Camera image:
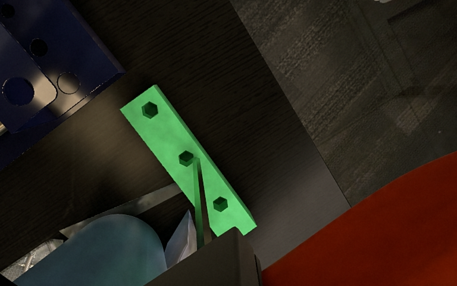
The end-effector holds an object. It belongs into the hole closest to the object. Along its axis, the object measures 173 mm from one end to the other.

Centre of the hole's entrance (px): x=186, y=158
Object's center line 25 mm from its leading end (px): x=199, y=169
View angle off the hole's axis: 11.7°
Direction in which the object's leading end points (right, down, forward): [-0.14, -0.12, 0.98]
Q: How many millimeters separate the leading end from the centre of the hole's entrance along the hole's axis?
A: Unclear when looking along the axis: about 0 to 10 mm. A side view would help.
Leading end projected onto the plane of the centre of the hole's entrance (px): x=196, y=160
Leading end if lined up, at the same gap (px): x=186, y=158
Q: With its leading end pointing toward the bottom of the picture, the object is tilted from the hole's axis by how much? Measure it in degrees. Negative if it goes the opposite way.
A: 2.4
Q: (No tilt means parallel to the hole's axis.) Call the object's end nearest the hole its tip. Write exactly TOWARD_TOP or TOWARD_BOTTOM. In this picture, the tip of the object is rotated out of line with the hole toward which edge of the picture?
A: TOWARD_BOTTOM
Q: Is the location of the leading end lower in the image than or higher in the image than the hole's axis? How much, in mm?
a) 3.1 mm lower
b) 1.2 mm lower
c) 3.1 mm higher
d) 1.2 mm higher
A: b
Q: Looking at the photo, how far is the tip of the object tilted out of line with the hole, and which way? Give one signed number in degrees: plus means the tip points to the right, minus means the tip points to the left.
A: -1.5°
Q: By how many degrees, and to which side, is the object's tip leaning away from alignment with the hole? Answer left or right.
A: 1.5 degrees, left
